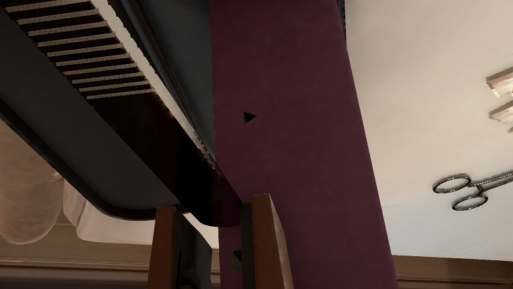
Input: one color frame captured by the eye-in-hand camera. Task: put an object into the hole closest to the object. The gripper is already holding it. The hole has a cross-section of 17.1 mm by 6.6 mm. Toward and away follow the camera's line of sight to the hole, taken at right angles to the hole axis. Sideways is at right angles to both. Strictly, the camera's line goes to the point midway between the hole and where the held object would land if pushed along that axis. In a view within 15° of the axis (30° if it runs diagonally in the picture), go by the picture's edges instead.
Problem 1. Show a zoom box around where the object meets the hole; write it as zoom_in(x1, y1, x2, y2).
zoom_in(180, 99, 370, 289)
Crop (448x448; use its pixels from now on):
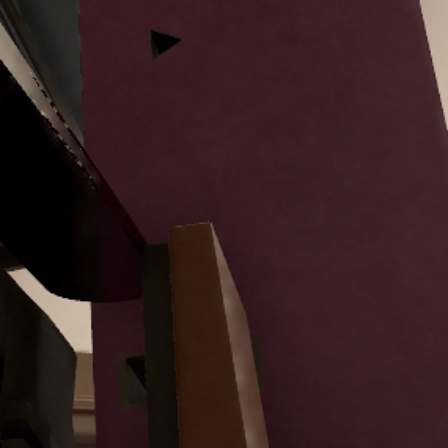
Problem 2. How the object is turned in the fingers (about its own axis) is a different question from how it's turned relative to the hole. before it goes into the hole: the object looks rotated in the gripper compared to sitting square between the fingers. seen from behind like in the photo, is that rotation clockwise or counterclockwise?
clockwise
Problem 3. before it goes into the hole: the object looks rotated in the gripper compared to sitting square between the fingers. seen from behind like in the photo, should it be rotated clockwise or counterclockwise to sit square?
counterclockwise
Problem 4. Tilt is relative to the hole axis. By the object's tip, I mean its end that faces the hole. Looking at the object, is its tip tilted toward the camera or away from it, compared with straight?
away
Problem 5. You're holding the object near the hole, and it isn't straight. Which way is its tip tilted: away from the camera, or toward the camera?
away
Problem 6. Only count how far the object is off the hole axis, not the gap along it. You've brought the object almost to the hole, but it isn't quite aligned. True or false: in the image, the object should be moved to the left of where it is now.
False
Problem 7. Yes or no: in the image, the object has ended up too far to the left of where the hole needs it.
Yes
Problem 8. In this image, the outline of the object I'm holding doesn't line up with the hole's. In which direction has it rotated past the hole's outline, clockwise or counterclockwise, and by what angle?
Clockwise, 4°.
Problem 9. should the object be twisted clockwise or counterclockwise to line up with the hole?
counterclockwise
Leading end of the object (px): (115, 293)
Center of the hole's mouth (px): (188, 372)
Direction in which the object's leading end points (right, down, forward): [0.17, 0.41, 0.90]
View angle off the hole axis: 21°
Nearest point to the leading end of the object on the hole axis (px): (136, 278)
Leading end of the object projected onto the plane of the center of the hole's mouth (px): (171, 384)
